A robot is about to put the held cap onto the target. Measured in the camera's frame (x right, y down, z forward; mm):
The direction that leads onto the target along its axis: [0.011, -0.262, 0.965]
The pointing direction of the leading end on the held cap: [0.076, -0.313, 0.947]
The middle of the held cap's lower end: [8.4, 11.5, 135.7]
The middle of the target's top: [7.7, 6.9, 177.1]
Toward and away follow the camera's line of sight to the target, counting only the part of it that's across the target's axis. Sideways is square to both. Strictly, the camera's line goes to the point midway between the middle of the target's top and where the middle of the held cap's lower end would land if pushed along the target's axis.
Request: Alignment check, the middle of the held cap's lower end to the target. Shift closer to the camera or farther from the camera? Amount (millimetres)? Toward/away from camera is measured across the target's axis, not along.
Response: Farther, 6 mm
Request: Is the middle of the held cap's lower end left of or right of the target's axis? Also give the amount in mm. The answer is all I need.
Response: Right, 2 mm
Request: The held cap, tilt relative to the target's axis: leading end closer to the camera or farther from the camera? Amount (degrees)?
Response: Closer, 3 degrees
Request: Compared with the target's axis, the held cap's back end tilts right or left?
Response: Left
